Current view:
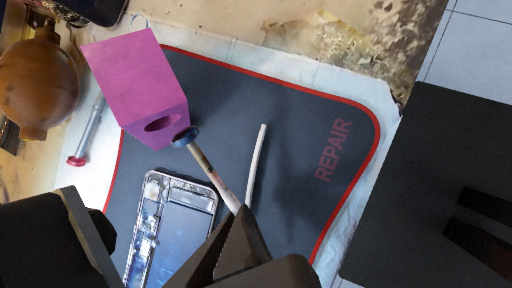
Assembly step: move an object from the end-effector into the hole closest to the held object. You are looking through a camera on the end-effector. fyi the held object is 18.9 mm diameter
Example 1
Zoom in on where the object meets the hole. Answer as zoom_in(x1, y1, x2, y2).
zoom_in(110, 90, 250, 230)
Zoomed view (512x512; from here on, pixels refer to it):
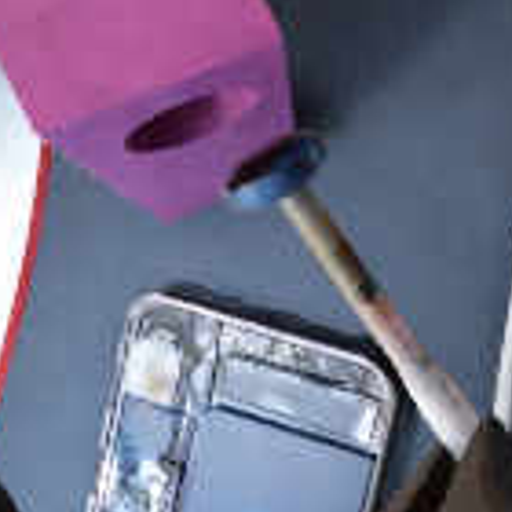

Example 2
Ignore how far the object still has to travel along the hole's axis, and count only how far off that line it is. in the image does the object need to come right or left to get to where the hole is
left

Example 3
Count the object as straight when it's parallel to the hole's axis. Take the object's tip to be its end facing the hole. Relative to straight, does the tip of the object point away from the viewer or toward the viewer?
toward

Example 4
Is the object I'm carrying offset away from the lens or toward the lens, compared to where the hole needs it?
It's offset away from the lens.

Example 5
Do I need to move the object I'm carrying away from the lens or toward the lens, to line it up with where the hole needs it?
I need to move it toward the lens.

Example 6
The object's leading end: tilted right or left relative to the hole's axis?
Left
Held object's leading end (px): (261, 149)
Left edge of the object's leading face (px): (218, 177)
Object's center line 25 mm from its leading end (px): (341, 263)
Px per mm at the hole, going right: 6.5
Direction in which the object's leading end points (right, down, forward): [-0.47, -0.82, -0.33]
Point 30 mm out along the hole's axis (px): (276, 284)
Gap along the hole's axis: 7.4 mm
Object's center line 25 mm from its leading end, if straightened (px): (326, 278)
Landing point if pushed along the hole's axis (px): (242, 112)
